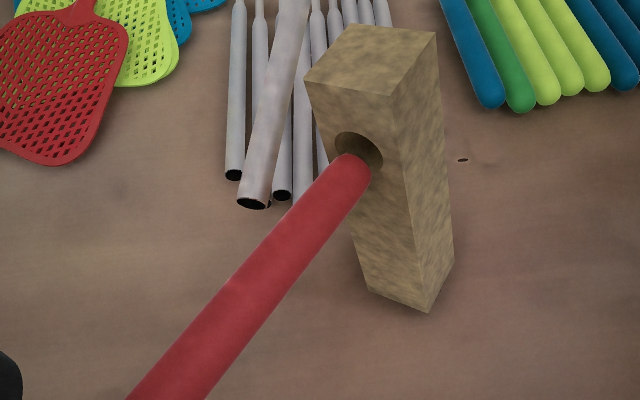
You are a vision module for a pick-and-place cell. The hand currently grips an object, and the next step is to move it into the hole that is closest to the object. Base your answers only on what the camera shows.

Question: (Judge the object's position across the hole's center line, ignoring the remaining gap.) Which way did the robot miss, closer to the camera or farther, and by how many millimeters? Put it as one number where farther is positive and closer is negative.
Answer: +5.3 mm

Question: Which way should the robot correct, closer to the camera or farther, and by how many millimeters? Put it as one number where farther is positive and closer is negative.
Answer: -5.3 mm

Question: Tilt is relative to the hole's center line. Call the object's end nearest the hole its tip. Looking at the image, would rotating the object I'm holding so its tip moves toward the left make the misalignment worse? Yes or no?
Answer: No

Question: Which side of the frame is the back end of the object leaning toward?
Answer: Left

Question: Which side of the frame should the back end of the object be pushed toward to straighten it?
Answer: Right
